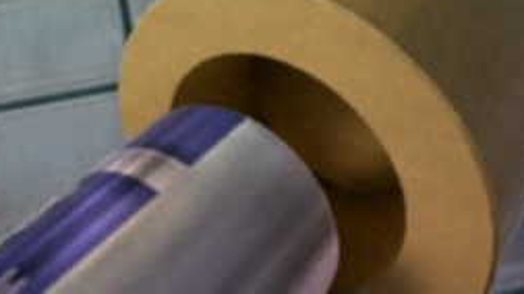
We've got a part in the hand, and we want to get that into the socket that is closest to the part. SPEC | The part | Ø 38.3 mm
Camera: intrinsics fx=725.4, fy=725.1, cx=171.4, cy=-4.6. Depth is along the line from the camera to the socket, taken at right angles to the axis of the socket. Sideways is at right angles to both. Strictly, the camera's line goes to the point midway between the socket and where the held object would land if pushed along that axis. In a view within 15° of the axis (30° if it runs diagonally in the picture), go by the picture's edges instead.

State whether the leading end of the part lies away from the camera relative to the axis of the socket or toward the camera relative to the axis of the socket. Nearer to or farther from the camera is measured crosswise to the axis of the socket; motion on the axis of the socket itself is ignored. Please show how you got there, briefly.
Leading end at (243, 197), socket at (275, 174)
Gap along the axis ≈ 0.4 mm
Pushed straight in, it lands at (244, 195)
Its miss has a component of 36.3 px away from the camera
Scale that way ≈ 3.94 px/mm
Offset = 36.3 / 3.94 = 9.2 mm
So: away
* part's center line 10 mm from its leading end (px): (208, 232)
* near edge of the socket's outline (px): (346, 100)
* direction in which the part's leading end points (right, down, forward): [0.62, -0.38, 0.68]
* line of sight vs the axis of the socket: 48°
